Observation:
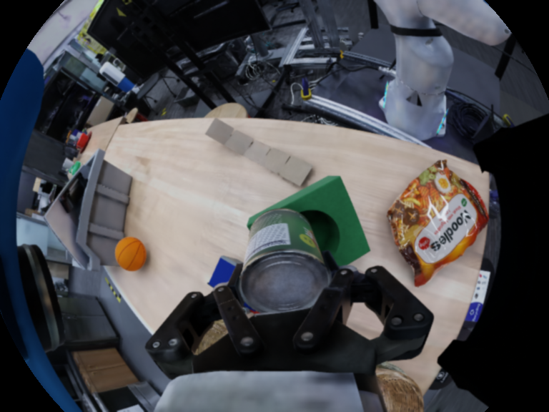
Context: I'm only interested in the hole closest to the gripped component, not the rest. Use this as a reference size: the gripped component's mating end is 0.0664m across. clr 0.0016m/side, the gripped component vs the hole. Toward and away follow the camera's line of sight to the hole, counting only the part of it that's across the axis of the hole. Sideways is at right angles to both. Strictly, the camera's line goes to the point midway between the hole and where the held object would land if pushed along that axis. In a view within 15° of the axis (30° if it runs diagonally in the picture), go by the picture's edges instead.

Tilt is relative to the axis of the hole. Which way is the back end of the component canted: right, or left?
It's canted left.
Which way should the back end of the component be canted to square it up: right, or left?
It should be canted right.
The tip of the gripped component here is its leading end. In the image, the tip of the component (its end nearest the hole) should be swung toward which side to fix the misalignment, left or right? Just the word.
left
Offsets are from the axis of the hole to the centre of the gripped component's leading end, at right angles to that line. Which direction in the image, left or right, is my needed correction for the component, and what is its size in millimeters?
Right, 26 mm
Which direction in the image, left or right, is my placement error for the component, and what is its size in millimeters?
Left, 26 mm
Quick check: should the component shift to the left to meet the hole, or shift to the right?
It should shift to the right.
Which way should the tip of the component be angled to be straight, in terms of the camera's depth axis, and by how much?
Away from the camera, 9.5°
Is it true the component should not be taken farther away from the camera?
No
